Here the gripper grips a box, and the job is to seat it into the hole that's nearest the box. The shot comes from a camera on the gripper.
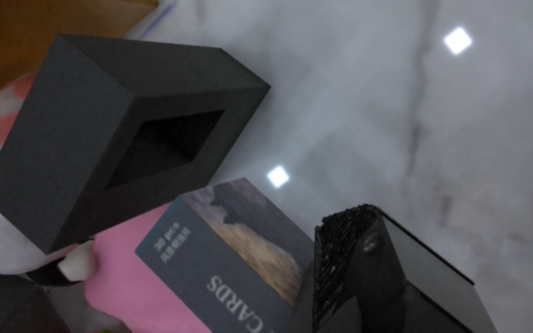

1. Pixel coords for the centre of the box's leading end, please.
(195, 208)

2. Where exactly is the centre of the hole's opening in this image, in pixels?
(171, 144)

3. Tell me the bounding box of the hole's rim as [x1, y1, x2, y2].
[103, 109, 225, 190]

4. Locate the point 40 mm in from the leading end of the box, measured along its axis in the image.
(282, 292)

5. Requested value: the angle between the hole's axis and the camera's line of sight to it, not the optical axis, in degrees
71°

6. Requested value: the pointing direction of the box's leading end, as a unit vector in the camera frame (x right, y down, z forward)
[-0.73, -0.66, 0.18]

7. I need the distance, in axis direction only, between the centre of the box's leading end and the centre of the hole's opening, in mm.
22.9 mm

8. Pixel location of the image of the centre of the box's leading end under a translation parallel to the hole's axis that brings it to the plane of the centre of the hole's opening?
(145, 167)

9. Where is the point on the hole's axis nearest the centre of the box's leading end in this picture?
(220, 184)

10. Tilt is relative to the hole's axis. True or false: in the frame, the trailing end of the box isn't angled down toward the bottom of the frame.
False

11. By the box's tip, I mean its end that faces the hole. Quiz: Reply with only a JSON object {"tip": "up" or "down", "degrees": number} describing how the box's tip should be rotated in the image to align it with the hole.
{"tip": "down", "degrees": 4}

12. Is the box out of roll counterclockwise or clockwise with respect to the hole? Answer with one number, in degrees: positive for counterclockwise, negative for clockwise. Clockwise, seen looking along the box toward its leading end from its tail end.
-5

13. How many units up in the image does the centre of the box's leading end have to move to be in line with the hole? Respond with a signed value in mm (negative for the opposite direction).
11.8

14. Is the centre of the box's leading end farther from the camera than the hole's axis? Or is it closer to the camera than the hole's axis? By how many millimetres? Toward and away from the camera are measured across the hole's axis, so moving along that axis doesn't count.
closer, 5.9 mm

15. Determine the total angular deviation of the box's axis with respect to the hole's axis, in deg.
4°
